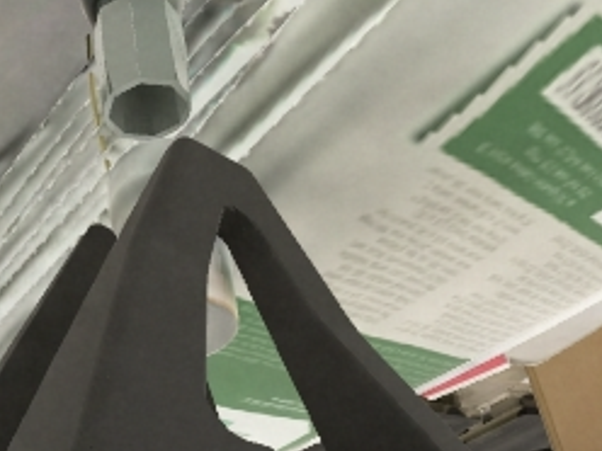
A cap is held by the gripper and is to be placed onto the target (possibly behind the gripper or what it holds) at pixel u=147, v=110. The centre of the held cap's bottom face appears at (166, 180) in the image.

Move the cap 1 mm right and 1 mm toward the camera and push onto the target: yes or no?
No. That move goes the wrong way. Swing the cap's tail end 2.4 degrees away from the camera, pivoting on its leading end. Shift the cap 1 mm left and 1 mm toward the camera. Then push it straight on.
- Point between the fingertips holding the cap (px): (164, 199)
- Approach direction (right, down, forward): [-0.17, -0.79, 0.58]
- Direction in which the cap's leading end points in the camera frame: [-0.14, -0.77, 0.62]
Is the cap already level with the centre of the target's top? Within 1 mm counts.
No
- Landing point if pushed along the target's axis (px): (156, 114)
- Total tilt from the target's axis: 2.9 degrees
